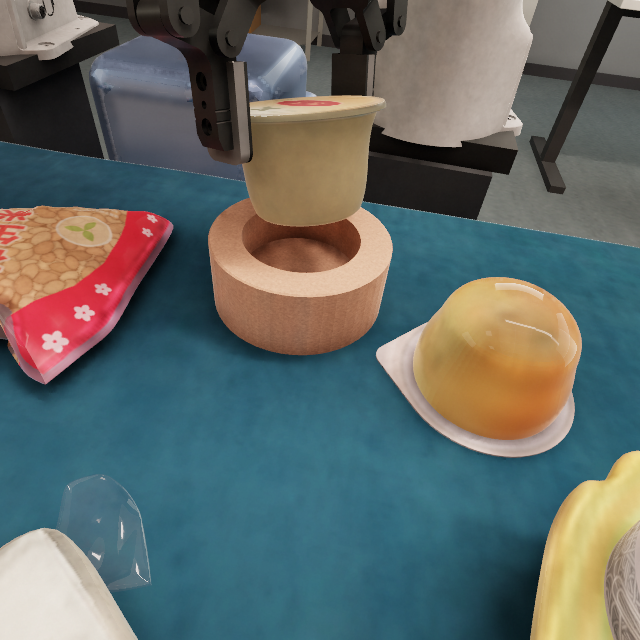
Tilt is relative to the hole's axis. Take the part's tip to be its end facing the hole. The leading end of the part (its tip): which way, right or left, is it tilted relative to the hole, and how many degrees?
Right, 7.7°
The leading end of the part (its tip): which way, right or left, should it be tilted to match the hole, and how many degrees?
Left, 7.7°
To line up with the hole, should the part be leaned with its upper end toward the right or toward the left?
Its upper end should be leaned toward the right.
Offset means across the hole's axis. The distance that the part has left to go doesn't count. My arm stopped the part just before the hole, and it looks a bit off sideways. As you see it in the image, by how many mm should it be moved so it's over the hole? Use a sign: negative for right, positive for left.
+2.8 mm
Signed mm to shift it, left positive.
2.8 mm
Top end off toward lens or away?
away
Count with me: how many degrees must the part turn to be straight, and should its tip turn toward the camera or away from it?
13.6 degrees, away from the camera.
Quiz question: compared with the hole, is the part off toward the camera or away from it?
Away from it
